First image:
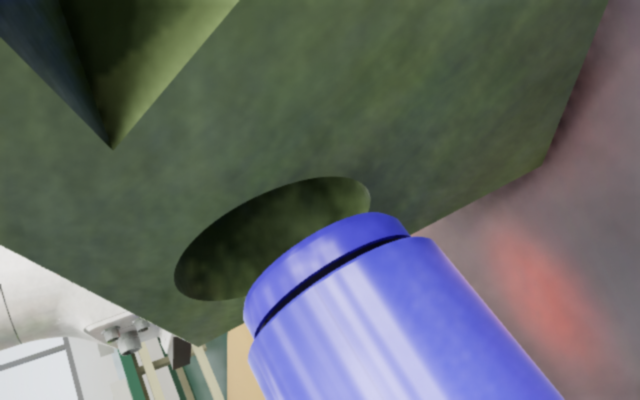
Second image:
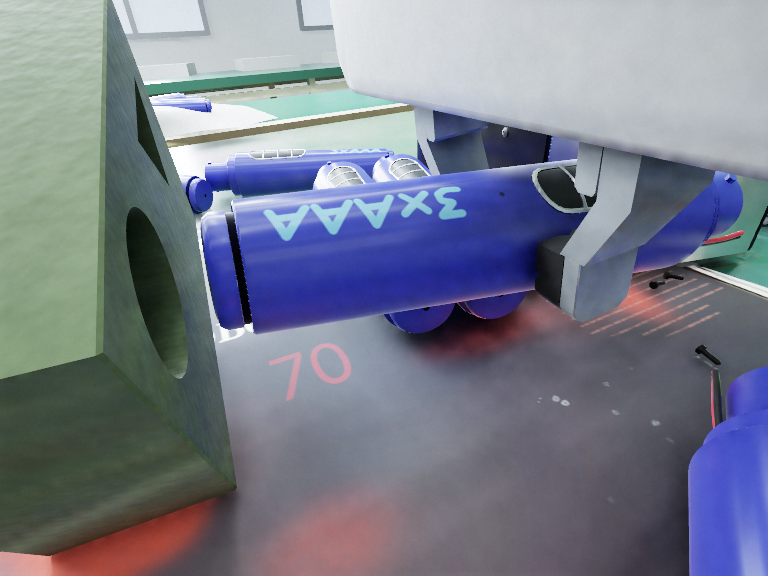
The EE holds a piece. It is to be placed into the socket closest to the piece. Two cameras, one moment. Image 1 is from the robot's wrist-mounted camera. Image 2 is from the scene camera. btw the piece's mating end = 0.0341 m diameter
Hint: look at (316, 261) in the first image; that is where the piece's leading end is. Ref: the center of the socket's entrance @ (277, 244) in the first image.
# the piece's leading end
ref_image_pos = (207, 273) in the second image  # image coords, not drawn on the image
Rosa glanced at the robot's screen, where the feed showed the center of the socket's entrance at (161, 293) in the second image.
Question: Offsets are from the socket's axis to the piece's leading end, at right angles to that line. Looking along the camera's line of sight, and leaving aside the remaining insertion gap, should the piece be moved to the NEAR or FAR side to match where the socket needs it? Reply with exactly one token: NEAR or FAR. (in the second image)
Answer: NEAR
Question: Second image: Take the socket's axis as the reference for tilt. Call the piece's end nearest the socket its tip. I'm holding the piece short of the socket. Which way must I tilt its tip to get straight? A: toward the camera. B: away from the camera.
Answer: B
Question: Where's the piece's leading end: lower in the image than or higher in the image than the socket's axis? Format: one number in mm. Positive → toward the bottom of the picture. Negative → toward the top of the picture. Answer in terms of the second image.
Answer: -2
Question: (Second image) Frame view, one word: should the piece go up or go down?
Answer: down
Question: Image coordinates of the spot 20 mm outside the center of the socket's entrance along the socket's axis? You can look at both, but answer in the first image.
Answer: (329, 350)
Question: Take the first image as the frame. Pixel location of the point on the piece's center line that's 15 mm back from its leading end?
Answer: (370, 345)
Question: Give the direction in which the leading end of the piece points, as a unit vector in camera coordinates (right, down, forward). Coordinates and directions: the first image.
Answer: [-0.51, -0.75, 0.42]
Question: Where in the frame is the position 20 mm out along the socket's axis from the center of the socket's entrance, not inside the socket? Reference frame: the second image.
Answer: (259, 272)
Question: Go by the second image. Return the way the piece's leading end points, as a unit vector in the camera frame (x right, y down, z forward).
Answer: [-0.93, 0.16, -0.34]
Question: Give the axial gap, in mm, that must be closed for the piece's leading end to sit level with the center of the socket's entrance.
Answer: 9 mm
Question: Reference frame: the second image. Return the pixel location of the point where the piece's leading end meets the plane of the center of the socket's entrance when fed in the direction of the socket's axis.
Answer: (166, 282)
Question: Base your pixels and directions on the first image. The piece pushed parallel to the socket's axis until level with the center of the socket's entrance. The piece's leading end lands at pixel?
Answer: (293, 216)
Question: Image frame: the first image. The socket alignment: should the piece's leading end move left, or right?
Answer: left
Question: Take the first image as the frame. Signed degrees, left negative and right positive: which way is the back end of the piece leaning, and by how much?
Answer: +5°
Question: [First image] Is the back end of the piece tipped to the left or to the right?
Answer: right
